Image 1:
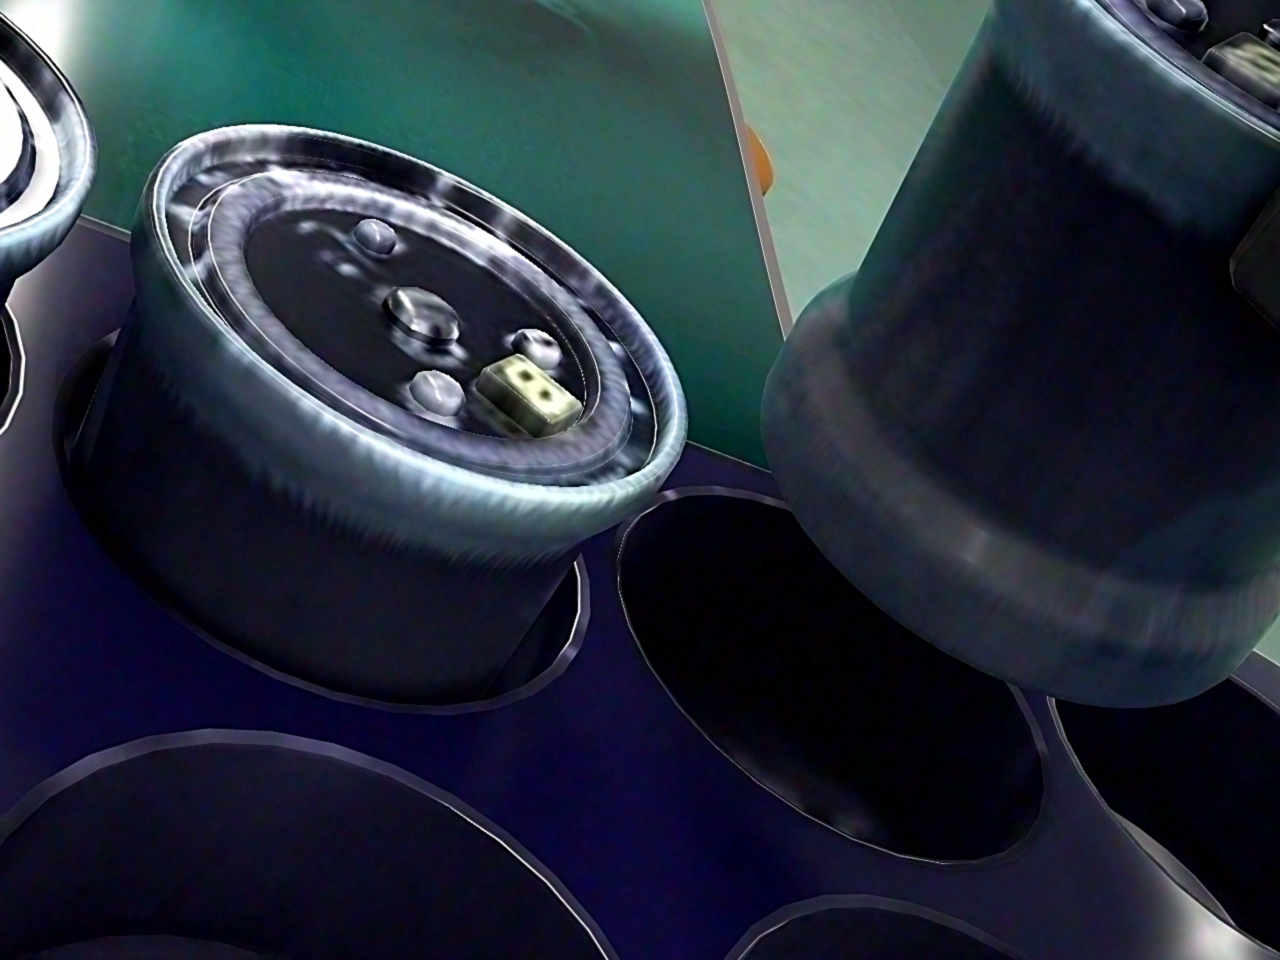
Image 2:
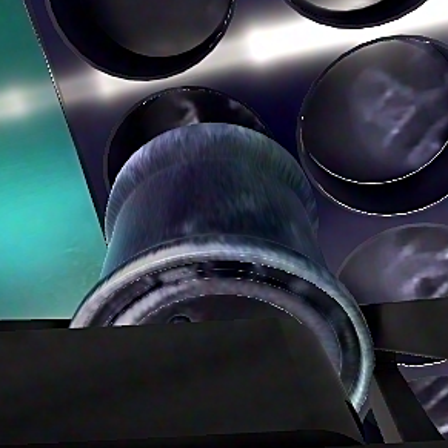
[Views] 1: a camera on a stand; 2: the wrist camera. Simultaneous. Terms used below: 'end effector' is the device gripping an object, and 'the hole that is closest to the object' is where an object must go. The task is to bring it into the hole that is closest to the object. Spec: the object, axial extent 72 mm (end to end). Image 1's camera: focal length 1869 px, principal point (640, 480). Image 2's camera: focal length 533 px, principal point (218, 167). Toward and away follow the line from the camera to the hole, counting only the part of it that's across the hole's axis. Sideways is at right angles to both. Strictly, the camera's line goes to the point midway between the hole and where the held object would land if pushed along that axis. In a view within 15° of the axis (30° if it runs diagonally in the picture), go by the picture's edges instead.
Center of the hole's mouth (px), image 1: (835, 663)
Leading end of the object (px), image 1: (1006, 502)
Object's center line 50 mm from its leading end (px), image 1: (1209, 193)
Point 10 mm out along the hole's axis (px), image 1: (871, 615)
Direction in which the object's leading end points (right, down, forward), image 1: [-0.35, 0.71, 0.61]
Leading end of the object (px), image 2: (211, 214)
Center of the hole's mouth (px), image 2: (191, 173)
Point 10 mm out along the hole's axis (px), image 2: (187, 181)
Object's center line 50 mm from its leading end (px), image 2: (215, 313)
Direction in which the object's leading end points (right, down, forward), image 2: [-0.03, -0.45, 0.89]
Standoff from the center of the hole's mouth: 42 mm
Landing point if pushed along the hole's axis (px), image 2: (222, 173)
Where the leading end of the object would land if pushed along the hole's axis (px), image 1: (836, 719)

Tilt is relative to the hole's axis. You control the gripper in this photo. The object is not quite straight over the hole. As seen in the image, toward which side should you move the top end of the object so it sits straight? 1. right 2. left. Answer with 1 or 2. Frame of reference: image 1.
1

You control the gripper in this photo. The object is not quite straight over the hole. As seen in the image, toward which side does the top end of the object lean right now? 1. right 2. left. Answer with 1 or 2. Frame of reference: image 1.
2

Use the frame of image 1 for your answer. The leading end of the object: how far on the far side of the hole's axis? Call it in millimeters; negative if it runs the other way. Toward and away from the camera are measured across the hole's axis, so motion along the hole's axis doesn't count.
-12

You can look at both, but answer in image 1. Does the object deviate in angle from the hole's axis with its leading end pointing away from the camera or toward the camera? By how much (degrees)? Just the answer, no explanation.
Away, 10 deg

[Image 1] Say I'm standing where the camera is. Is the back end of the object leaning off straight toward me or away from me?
Toward
